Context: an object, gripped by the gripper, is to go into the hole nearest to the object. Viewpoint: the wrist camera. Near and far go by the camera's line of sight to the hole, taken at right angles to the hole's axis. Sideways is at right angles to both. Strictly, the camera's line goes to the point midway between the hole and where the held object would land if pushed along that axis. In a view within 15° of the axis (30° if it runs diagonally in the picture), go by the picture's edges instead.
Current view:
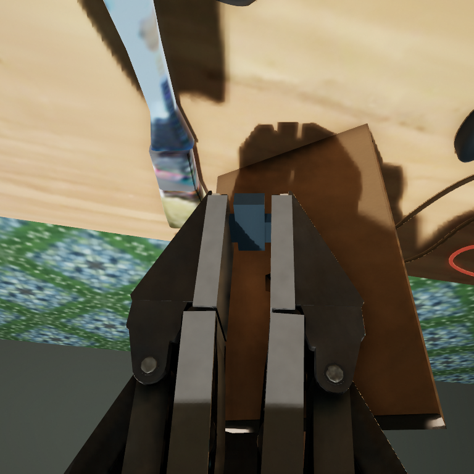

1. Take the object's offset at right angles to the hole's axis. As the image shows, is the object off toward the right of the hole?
No
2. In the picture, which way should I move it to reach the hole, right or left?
right
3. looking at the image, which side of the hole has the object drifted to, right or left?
left
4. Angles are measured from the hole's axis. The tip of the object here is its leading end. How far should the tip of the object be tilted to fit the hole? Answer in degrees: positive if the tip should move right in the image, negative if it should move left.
+21°
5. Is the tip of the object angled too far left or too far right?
Too far left
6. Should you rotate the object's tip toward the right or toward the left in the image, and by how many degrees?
Toward the right, 21°
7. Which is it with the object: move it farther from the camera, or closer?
Move it closer to the camera, 1.3 mm.
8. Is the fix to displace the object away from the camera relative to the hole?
No
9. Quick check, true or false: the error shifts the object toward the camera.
False
